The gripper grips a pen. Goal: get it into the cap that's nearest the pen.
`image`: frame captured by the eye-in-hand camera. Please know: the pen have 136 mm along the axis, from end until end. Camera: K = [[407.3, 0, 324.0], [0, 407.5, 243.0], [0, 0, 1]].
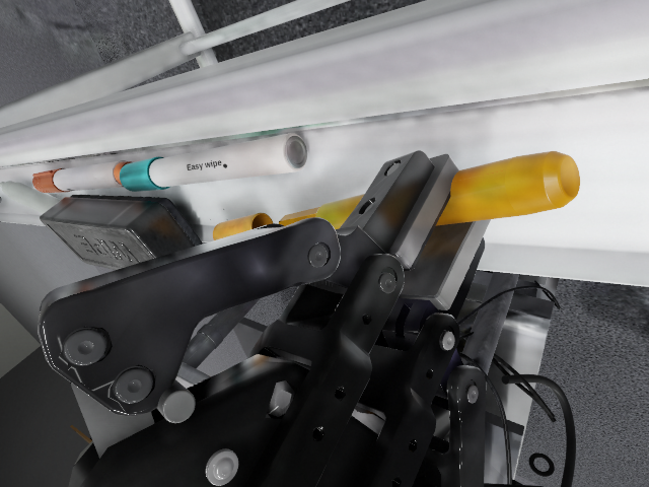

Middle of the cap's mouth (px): (263, 227)
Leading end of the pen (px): (289, 227)
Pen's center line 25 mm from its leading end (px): (316, 223)
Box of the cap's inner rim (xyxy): [252, 214, 273, 241]
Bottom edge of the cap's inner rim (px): (265, 240)
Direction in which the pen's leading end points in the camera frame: [-0.56, 0.06, 0.82]
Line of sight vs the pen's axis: 30 deg
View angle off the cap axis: 40 deg
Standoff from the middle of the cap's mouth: 18.3 mm
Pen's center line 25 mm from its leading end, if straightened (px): (325, 221)
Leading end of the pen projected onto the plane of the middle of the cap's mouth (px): (266, 231)
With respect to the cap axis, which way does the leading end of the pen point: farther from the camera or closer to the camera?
Farther
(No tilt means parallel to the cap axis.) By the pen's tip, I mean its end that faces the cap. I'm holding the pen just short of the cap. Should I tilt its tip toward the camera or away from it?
Toward the camera.
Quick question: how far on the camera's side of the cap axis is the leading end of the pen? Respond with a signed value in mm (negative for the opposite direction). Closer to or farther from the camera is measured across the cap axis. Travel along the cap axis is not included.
-2.1
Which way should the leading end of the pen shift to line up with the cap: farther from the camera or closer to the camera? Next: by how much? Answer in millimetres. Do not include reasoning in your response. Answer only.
2.1 mm closer
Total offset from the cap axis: 3.4 mm
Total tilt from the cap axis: 13 deg
